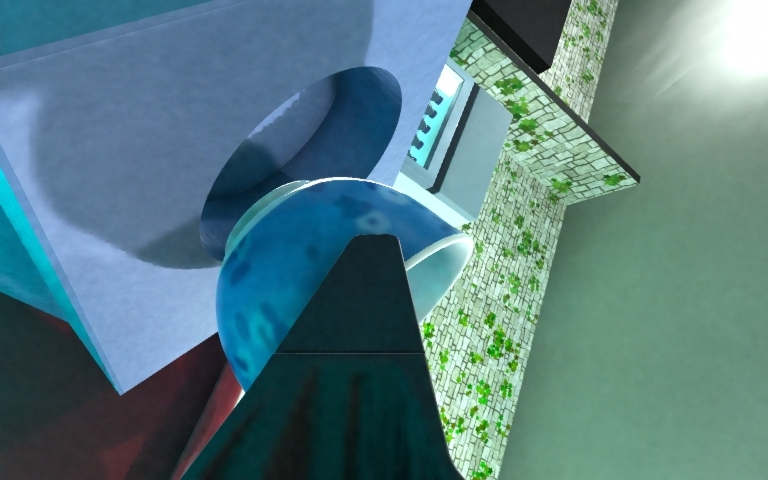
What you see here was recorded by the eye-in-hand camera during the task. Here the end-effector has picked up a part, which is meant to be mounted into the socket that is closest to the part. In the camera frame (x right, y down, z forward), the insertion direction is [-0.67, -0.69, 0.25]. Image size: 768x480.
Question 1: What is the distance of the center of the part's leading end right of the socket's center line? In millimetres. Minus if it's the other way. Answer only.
-19.3
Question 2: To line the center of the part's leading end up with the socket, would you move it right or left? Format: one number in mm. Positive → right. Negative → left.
19.3
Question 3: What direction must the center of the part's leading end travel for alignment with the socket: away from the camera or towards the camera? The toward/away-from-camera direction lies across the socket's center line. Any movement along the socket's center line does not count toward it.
towards
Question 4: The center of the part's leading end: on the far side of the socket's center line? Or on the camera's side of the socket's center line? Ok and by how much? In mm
far side, 5.4 mm
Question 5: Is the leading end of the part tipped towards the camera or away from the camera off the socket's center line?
away
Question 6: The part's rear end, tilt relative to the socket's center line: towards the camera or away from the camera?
towards
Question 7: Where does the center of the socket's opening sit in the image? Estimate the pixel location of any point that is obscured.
(310, 174)
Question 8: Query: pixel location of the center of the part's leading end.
(275, 225)
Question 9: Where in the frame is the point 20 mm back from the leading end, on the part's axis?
(314, 267)
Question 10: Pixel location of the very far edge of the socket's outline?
(336, 210)
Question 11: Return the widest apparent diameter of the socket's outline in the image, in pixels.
257 px
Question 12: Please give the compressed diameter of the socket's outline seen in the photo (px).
116 px
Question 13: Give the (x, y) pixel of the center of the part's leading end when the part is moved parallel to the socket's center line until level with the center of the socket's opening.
(270, 219)
